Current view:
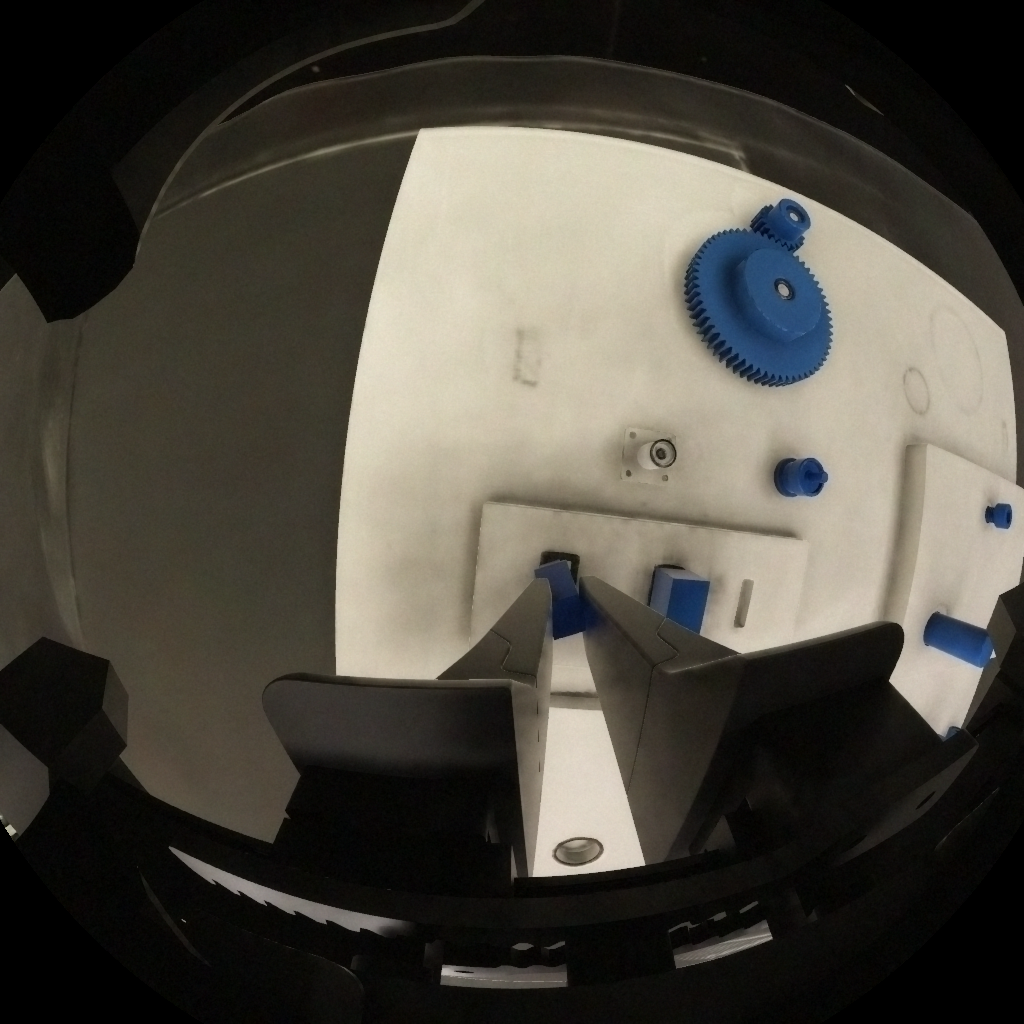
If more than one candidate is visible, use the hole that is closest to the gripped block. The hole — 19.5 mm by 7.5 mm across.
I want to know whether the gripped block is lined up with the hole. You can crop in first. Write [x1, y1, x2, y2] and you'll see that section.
[490, 550, 620, 680]
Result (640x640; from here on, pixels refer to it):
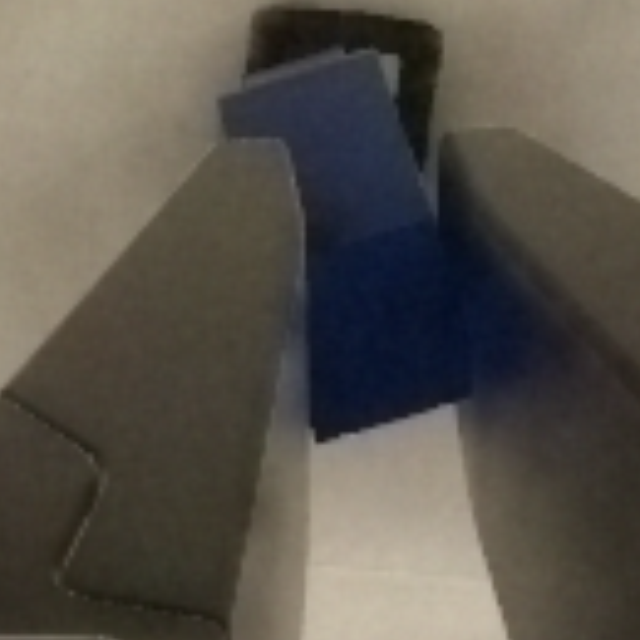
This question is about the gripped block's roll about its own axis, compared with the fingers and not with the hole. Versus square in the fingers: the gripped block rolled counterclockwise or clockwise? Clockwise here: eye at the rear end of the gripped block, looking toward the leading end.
Counterclockwise
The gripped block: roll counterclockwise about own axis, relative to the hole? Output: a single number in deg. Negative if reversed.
24
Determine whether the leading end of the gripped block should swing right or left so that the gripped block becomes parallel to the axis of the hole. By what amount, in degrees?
0°
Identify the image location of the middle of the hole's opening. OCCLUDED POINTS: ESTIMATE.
[323, 200]
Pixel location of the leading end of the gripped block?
[334, 200]
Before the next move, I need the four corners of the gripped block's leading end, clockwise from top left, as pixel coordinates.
[242, 77], [342, 46], [423, 319], [325, 348]
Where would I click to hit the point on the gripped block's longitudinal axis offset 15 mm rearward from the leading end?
[355, 267]
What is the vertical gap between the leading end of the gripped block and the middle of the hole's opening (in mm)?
0
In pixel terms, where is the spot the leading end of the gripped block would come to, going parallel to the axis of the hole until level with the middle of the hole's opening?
[334, 199]
